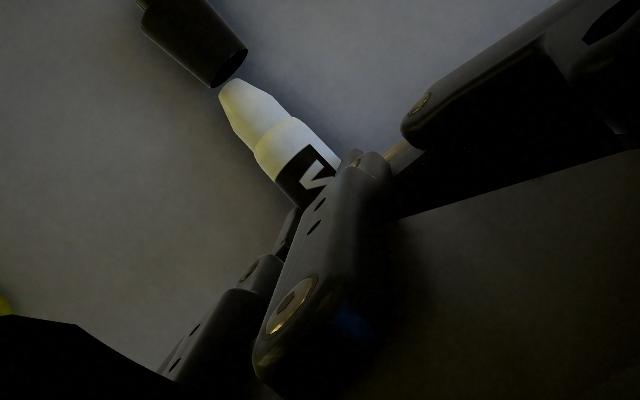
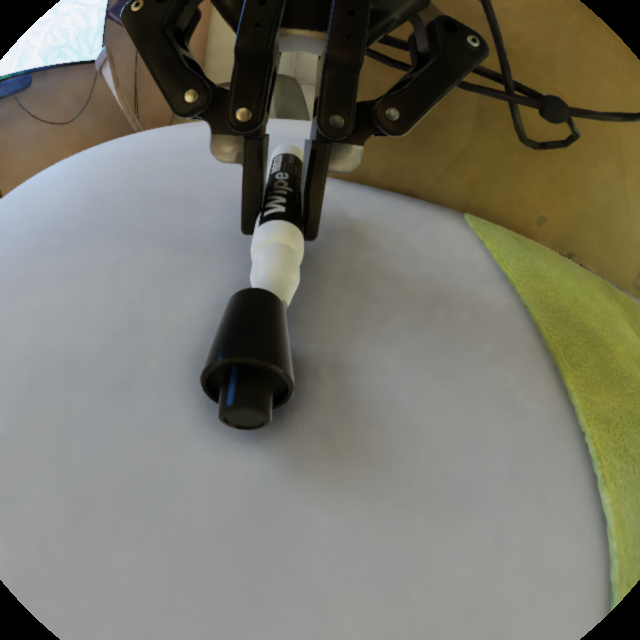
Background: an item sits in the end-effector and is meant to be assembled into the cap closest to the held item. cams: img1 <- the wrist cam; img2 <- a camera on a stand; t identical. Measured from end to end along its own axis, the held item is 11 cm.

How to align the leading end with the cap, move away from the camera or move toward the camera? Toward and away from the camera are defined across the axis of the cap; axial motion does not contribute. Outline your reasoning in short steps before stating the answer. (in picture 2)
Picture 2: leading end at (272, 306), cap at (255, 311)
Picture 1: leading end at (229, 88), cap at (228, 67)
Let g be the gap along the axis, d the offset away from picture 2's camera, and s the offset to the right in picture 2
s ≈ 4.3 mm
In picture 2 it looks 2.1 mm out along the axis: 0.66 g - 0.75 d + 0.03 s = 2.1
In picture 1 it looks 4.1 mm out along the axis: 0.97 g + 0.24 d + 0.06 s = 4.1
Solving: g = 3.8 mm, d = 0.7 mm
Final answer: Toward
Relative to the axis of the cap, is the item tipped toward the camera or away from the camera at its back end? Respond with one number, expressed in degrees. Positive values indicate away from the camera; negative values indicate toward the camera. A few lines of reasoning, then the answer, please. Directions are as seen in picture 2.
Leading end at (272, 306)
50 mm back along its center line: (281, 209)
If it were straight, that would be at (279, 228)
The difference has a component of 19.8 px toward the camera
At about 2.27 px/mm, that's 19.8 / 2.27 = 8.7 mm
Its back end leans asin(8.7 / 50) = 10° that way, so its leading end points away from the camera
Final answer: -10
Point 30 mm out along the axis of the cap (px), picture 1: (306, 144)
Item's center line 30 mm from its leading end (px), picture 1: (301, 165)
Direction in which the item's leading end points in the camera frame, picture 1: [-0.68, -0.73, 0.12]
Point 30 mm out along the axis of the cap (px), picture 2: (264, 253)
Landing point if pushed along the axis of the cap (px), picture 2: (271, 315)
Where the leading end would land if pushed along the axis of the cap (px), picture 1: (219, 79)
